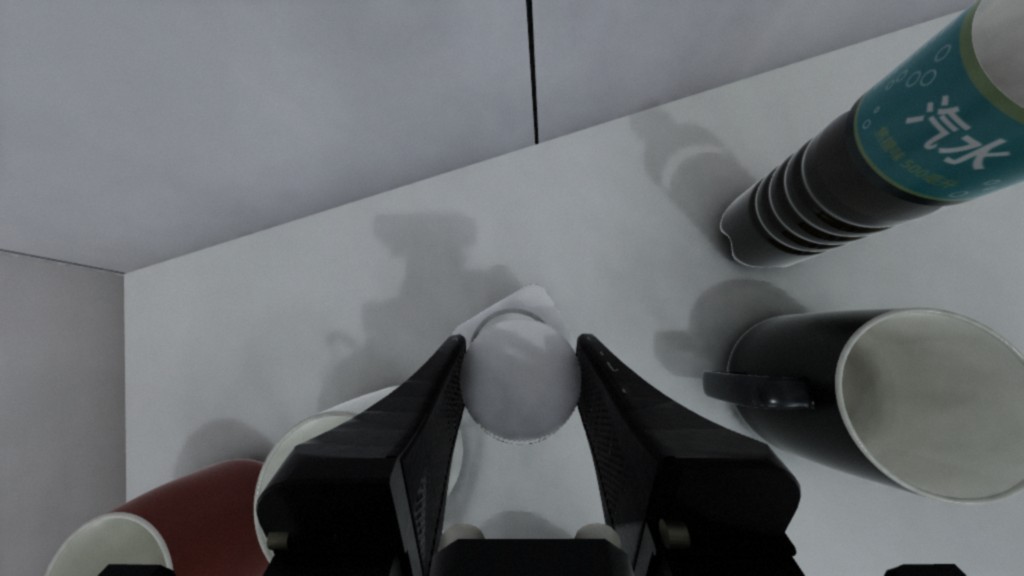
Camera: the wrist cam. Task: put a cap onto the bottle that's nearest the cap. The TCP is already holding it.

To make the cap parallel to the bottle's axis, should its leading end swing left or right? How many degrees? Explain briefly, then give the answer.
Leading end at (519, 384)
10 mm back along its center line: (520, 378)
If it were straight, that would be at (517, 386)
The difference has a component of 2.6 px right
At about 2.83 px/mm, that's 2.6 / 2.83 = 0.9 mm
Its tail end leans asin(0.9 / 10) = 5° that way, so its leading end points left
Answer: 5° right
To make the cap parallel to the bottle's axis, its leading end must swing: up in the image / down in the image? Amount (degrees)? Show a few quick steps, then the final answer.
Leading end at (519, 384)
10 mm back along its center line: (520, 378)
If it were straight, that would be at (517, 386)
The difference has a component of 8.5 px up in the image
At about 2.94 px/mm, that's 8.5 / 2.94 = 2.9 mm
Its tail end leans asin(2.9 / 10) = 17° that way, so its leading end points down in the image
Answer: 17° up
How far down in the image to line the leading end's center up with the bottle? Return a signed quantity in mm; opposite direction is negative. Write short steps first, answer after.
Leading end at (519, 384), bottle at (512, 352)
Gap along the axis ≈ 8.9 mm
Pushed straight on, it lands at (521, 382)
Its miss has a component of 29.9 px down in the image
Scale that way ≈ 2.5 px/mm
Offset = 29.9 / 2.5 = 12.0 mm
Answer: -12.0
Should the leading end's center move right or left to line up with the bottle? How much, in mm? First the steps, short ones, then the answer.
Leading end at (519, 384), bottle at (512, 352)
Gap along the axis ≈ 8.9 mm
Pushed straight on, it lands at (521, 382)
Its miss has a component of 9.4 px right
Scale that way ≈ 2.42 px/mm
Offset = 9.4 / 2.42 = 3.9 mm
Answer: 3.9 mm left
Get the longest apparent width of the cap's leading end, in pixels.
113
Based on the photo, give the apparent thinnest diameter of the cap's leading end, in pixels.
110
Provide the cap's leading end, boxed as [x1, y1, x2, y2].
[465, 331, 575, 445]
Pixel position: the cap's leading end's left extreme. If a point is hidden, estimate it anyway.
(465, 382)
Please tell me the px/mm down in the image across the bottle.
2.5
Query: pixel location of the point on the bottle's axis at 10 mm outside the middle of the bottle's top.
(509, 352)
